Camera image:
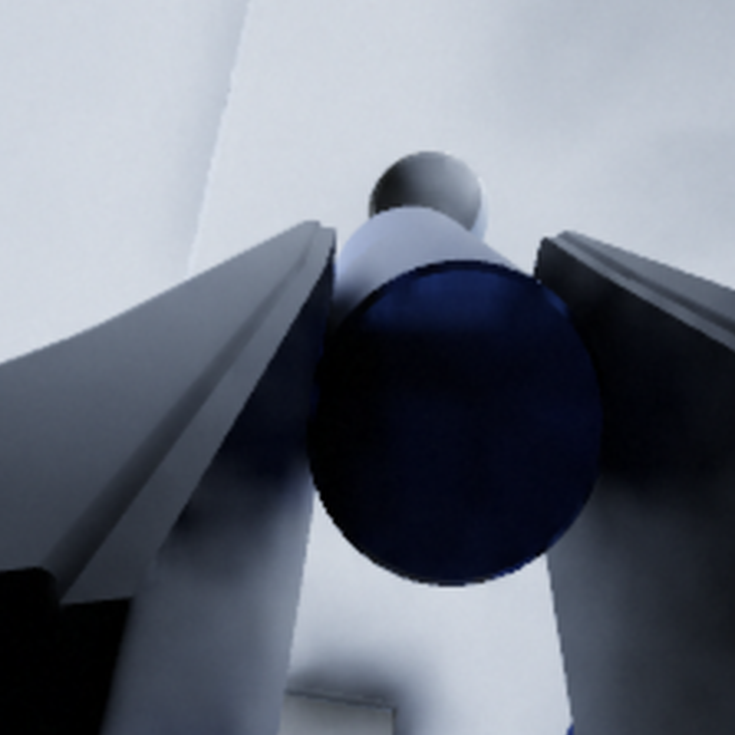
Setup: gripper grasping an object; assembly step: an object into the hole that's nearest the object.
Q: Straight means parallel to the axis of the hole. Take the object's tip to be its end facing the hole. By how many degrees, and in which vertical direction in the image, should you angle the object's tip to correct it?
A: 5.3° up
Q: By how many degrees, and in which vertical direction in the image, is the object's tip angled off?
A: 5.3° down
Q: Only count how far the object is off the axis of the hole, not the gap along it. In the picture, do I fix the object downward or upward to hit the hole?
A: Fix it upward in the picture.
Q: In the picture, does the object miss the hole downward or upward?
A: It misses downward in the picture.
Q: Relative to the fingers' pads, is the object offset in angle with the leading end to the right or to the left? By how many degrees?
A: 0.5° left
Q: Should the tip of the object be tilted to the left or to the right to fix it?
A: The tip should be tilted to the right.
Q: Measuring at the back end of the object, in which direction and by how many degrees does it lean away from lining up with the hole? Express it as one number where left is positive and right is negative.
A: -3.4°
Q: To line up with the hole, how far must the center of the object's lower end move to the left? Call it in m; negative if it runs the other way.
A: -0.0027
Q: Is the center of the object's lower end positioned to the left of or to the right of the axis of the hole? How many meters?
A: 0.0027 m left
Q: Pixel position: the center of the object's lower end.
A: (409, 284)
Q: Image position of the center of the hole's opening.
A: (429, 212)
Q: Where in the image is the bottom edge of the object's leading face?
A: (408, 365)
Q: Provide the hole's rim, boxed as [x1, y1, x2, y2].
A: [368, 151, 489, 273]
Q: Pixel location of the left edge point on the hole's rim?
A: (368, 213)
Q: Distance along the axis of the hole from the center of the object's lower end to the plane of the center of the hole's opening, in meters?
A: Hard to tell from nearly end-on: probably 0.0250 to 0.0390 m. A side view would help.
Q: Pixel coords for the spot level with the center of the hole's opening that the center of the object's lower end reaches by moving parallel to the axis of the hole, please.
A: (410, 231)
